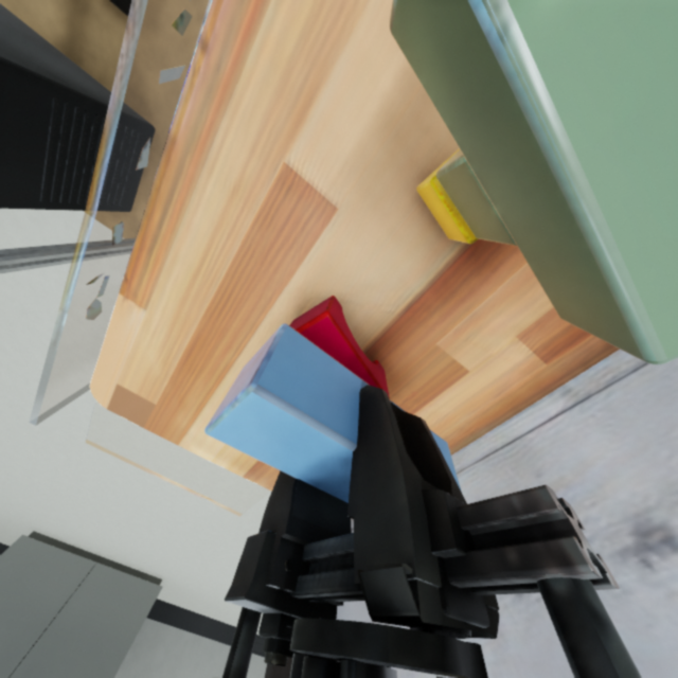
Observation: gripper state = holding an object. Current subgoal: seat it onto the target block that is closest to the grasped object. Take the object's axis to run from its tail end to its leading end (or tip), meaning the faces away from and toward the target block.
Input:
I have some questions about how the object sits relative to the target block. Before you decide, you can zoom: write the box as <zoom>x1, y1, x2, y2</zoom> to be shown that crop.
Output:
<zoom>240, 250, 520, 530</zoom>
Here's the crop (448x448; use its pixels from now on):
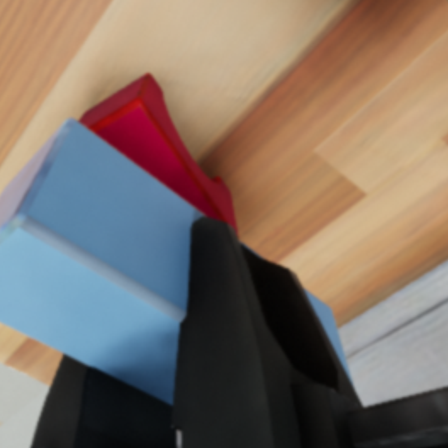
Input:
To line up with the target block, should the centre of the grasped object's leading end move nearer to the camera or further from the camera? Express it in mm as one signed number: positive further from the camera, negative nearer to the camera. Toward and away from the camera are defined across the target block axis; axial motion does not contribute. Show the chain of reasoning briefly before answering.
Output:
Leading end at [180, 251], target block at [153, 196]
Gap along the axis ≈ 24.4 mm
Pushed straight on, it lands at [182, 197]
Its miss has a component of 2.5 px nearer to the camera
Scale that way ≈ 2.63 px/mm
Offset = 2.5 / 2.63 = 1.0 mm
Answer: 1.0
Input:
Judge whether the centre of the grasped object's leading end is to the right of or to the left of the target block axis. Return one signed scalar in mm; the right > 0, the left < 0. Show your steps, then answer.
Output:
Leading end at [180, 251], target block at [153, 196]
Gap along the axis ≈ 24.4 mm
Pushed straight on, it lands at [182, 197]
Its miss has a component of 29.3 px to the right
Scale that way ≈ 3.16 px/mm
Offset = 29.3 / 3.16 = 9.3 mm
Answer: 9.3
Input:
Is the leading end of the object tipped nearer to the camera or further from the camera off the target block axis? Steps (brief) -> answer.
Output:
If it were straight, the object would be seen about 42° from end-on
It's seen about 51° from end-on
Its tail end leans 51 - 42 = 9° further from the camera, so its leading end points nearer to the camera
Answer: nearer
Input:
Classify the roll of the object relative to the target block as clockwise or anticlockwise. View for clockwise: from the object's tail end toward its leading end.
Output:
anticlockwise
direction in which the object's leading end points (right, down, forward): [0.10, -0.58, 0.81]
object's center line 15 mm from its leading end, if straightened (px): [178, 297]
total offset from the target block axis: 9.3 mm
